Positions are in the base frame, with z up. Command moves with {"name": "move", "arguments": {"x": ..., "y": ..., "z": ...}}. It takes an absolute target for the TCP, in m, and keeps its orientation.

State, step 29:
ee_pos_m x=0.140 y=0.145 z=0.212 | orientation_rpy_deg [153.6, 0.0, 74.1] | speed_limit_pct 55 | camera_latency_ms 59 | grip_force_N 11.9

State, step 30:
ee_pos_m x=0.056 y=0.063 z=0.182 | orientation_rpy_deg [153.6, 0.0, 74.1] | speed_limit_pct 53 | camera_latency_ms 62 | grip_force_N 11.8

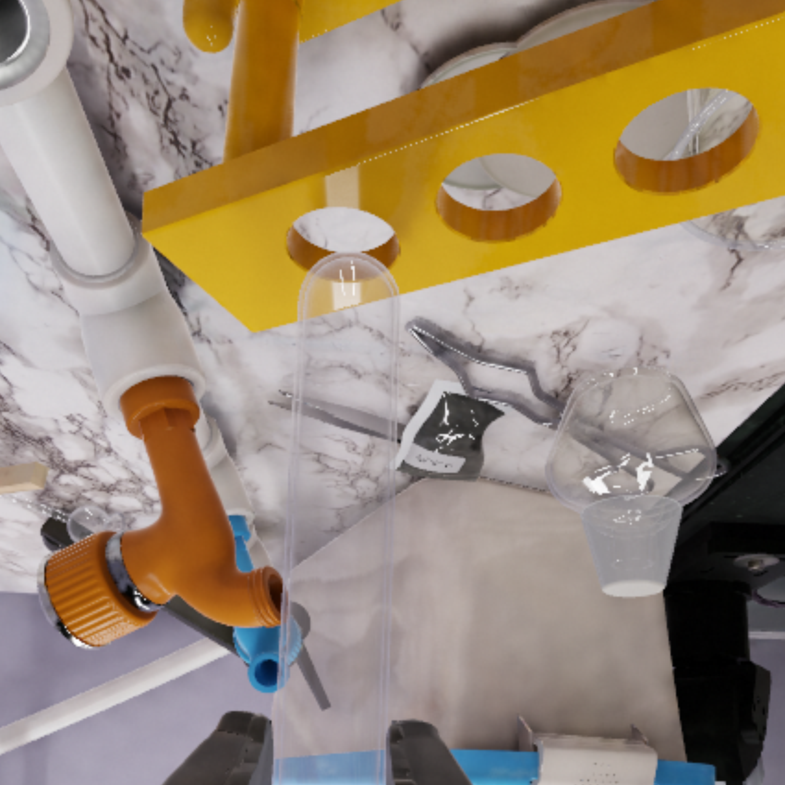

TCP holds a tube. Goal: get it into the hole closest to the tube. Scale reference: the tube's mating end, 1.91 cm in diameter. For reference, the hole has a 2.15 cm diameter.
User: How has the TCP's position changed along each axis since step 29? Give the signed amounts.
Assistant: x=-0.084 y=-0.082 z=-0.030
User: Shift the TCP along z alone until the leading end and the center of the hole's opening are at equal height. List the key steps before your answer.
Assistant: Now at x=0.056 y=0.063 z=0.182
Move by x=0.000 y=0.000 z=-0.005
x: 0.056 + 0.000 = 0.056
y: 0.063 + 0.000 = 0.063
z: 0.182 - 0.005 = 0.177
=> {"name": "move", "arguments": {"x": 0.056, "y": 0.063, "z": 0.177}}
